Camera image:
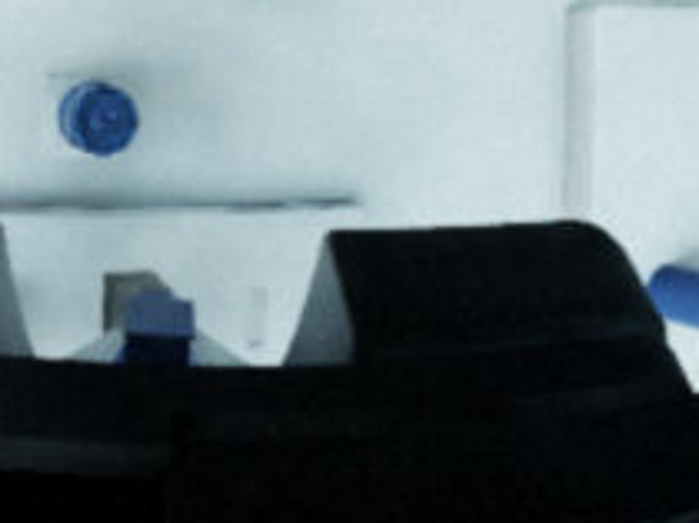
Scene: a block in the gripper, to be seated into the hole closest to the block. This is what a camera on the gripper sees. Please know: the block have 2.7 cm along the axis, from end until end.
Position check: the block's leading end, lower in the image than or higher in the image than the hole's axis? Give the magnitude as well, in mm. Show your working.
Leading end at (158, 327), hole at (137, 323)
Gap along the axis ≈ 14.6 mm
Pushed straight in, it lands at (141, 308)
Its miss has a component of 15.5 px toward the top of the picture
Scale that way ≈ 4.37 px/mm
Offset = 15.5 / 4.37 = 3.5 mm
Answer: 3.5 mm higher
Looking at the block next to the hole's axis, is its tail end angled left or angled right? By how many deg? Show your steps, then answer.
Leading end at (158, 327)
10 mm back along its center line: (157, 347)
If it were straight, that would be at (171, 341)
The difference has a component of 13.6 px left
At about 5.2 px/mm, that's 13.6 / 5.2 = 2.6 mm
Its tail end leans asin(2.6 / 10) = 15° that way, so its leading end points right
Answer: 15° left
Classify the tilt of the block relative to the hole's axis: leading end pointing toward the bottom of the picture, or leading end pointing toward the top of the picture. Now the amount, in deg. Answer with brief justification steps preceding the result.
Leading end at (158, 327)
10 mm back along its center line: (157, 347)
If it were straight, that would be at (171, 341)
The difference has a component of 5.8 px toward the bottom of the picture
At about 4.91 px/mm, that's 5.8 / 4.91 = 1.2 mm
Its tail end leans asin(1.2 / 10) = 7° that way, so its leading end points toward the top of the picture
Answer: 7° up
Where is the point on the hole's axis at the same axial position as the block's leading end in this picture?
(154, 343)
